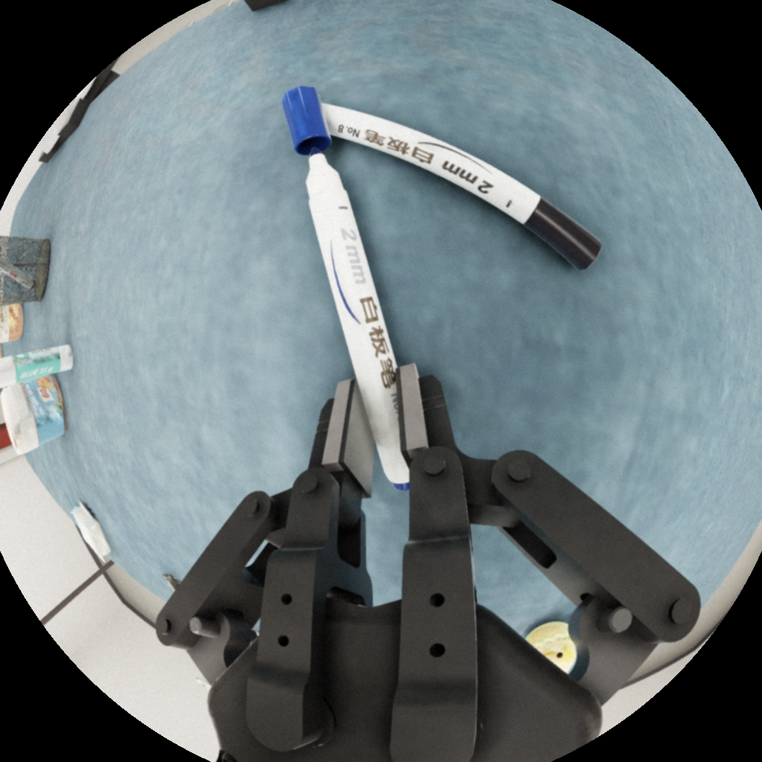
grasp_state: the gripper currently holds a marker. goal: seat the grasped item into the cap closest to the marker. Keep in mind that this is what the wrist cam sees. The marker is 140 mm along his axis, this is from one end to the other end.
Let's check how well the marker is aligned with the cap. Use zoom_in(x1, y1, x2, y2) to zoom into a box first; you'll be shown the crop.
zoom_in(270, 120, 370, 220)
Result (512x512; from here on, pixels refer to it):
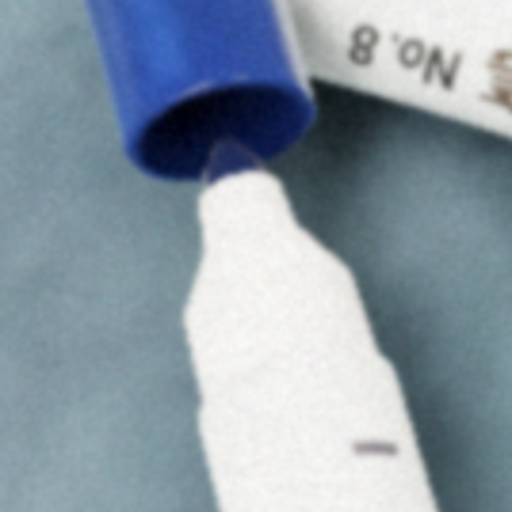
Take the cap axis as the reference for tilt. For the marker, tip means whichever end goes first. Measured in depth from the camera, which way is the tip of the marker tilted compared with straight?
Away from the camera
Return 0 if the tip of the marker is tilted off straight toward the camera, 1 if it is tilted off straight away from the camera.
1
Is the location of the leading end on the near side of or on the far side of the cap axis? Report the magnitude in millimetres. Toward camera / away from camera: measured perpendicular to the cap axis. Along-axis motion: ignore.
1.7 mm to the far side
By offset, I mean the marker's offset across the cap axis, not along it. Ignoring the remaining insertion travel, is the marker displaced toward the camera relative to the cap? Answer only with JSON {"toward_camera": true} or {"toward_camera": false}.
{"toward_camera": false}
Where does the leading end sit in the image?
(225, 144)
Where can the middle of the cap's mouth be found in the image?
(221, 133)
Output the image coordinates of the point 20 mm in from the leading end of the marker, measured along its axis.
(278, 332)
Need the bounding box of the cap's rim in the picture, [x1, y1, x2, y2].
[138, 85, 304, 177]
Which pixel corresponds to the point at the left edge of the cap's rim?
(139, 157)
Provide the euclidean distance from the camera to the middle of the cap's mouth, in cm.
12.7 cm
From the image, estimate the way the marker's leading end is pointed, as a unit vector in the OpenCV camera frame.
[-0.27, -0.95, -0.16]
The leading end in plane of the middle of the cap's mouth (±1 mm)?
yes
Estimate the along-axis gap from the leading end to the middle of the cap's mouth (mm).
0.1
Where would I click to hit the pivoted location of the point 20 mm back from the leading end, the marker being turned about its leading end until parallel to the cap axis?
(280, 344)
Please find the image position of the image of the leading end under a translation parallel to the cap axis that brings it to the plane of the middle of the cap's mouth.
(225, 143)
